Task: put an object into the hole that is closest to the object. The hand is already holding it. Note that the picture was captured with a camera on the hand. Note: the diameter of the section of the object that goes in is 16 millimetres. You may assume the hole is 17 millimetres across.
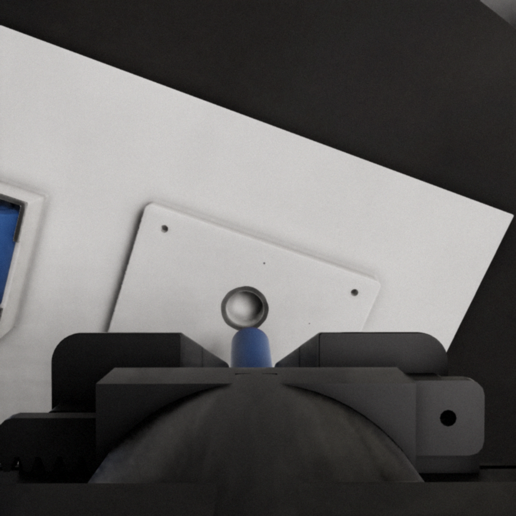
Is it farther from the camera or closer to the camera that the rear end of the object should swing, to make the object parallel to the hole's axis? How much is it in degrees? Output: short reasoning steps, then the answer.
Leading end at (250, 344)
20 mm back along its center line: (250, 366)
If it were straight, that would be at (250, 367)
The difference has a component of 1.0 px closer to the camera
At about 2.39 px/mm, that's 1.0 / 2.39 = 0.4 mm
Its rear end leans asin(0.4 / 20) = 1° that way, so its leading end points farther from the camera
Final answer: Farther, 1°

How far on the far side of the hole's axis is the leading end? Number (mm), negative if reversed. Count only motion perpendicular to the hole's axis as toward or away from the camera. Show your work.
Leading end at (250, 344), hole at (244, 308)
Gap along the axis ≈ 22.1 mm
Pushed straight in, it lands at (249, 323)
Its miss has a component of 14.8 px farther from the camera
Scale that way ≈ 2.03 px/mm
Offset = 14.8 / 2.03 = 7.3 mm
Final answer: 7.3

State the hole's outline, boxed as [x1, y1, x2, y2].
[226, 291, 263, 326]

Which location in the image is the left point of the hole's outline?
(225, 309)

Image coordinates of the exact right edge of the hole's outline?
(263, 308)

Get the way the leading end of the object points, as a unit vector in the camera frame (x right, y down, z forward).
[-0.03, -0.24, 0.97]

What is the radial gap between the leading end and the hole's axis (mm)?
7.7 mm

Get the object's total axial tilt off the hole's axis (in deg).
1°
